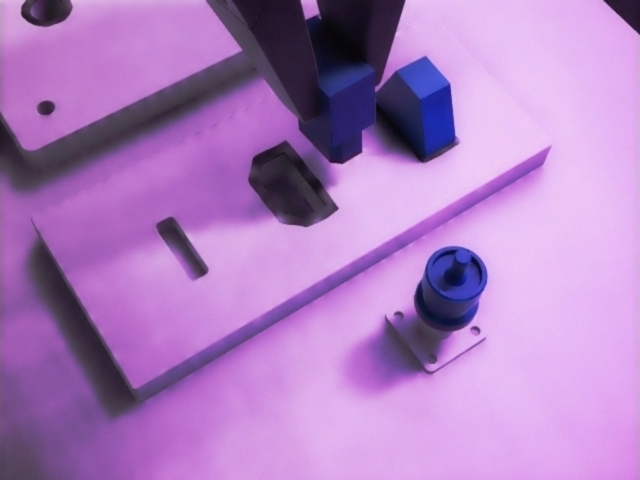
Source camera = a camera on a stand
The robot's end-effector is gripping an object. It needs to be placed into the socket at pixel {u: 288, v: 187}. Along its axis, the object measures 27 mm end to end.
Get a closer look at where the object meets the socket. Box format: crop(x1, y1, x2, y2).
crop(180, 0, 450, 270)
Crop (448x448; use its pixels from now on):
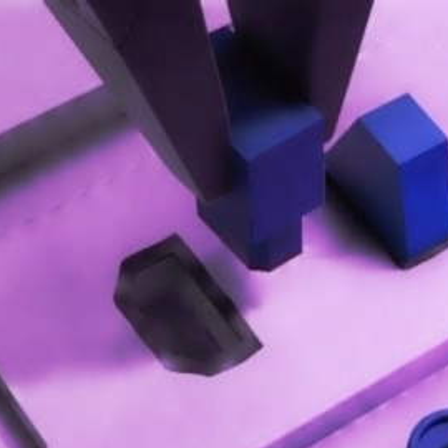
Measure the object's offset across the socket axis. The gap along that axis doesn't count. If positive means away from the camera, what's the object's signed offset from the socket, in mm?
+9.0 mm
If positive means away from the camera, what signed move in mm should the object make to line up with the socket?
-9.0 mm
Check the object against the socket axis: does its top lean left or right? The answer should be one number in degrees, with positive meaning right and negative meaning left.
-5
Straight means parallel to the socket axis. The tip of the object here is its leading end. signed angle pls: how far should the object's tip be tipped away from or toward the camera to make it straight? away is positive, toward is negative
+5°
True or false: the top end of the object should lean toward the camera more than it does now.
True
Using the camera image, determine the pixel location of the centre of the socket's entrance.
(179, 310)
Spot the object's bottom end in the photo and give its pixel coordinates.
(245, 229)
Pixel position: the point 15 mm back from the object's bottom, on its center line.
(240, 155)
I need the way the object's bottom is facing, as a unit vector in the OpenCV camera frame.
[0.05, 0.56, 0.83]
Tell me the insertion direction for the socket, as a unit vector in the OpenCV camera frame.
[-0.04, 0.48, 0.88]
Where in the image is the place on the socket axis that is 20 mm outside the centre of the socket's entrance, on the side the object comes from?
(180, 228)
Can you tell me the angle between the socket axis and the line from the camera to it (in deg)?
32
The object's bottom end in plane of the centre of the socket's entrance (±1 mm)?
No
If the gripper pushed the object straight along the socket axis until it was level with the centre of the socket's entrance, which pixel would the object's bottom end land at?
(243, 260)
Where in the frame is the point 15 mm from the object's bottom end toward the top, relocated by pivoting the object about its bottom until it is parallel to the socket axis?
(250, 162)
